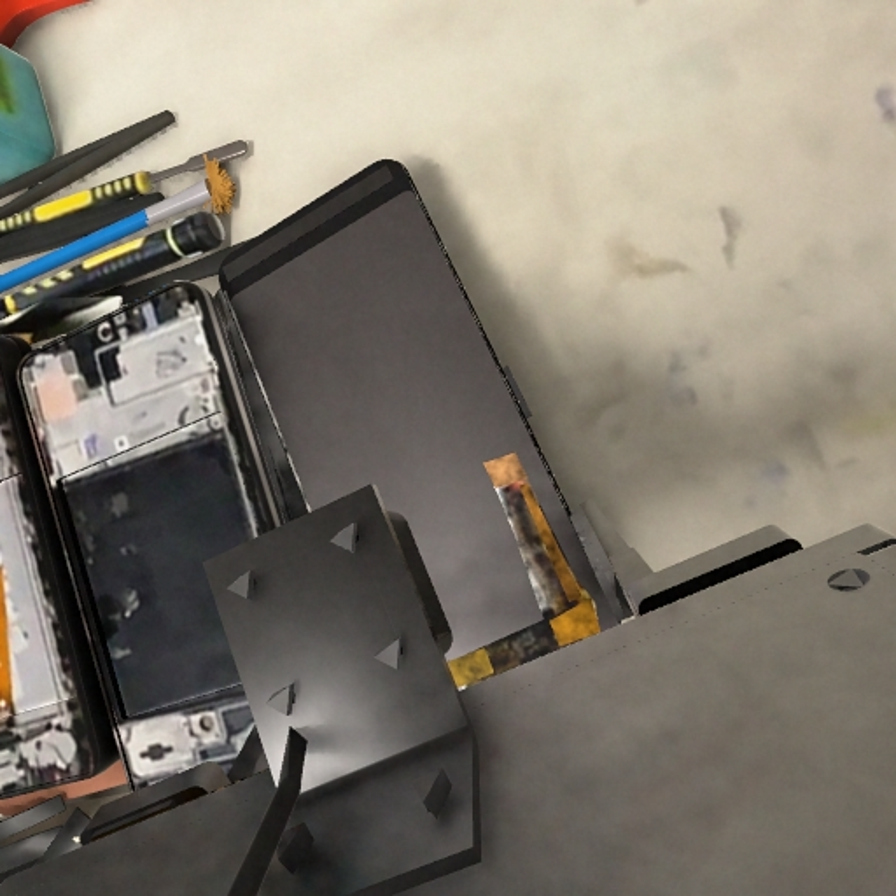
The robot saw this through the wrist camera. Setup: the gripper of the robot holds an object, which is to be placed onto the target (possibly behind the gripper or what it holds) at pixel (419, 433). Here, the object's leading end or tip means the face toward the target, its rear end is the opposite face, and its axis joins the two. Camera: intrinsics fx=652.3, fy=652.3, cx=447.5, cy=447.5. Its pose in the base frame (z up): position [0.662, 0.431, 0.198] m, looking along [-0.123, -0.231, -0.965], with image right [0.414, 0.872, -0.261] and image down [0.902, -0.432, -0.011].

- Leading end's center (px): (397, 430)
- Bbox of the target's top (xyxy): [246, 181, 623, 687]
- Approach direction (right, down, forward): [0.26, 0.01, 0.97]
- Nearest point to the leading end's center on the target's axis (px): (409, 431)
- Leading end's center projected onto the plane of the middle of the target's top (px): (409, 431)

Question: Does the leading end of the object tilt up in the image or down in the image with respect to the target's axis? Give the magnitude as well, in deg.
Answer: Down, 4°

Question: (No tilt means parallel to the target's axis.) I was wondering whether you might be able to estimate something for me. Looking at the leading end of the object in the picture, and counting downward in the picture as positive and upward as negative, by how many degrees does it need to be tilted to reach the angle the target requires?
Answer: -4°

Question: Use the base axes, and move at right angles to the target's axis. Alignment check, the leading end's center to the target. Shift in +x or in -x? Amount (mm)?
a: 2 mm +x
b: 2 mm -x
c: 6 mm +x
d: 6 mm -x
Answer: a

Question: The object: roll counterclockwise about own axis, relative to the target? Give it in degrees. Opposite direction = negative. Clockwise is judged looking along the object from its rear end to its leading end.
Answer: 0

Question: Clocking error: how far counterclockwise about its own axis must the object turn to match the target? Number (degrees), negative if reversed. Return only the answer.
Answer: 0

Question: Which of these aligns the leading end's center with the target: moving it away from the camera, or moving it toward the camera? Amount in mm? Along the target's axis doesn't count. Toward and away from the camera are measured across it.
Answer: Toward, 4 mm

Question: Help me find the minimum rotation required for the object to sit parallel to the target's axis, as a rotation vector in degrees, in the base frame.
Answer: [1, 5, 0]

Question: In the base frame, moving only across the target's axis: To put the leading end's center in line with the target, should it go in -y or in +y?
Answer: +y

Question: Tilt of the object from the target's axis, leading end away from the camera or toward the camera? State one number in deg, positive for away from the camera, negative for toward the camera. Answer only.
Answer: -2

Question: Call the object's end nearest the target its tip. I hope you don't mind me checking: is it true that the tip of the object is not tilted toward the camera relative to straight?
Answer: No

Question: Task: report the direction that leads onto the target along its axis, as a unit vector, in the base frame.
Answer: [0.00, 0.00, -1.00]
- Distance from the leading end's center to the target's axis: 4 mm
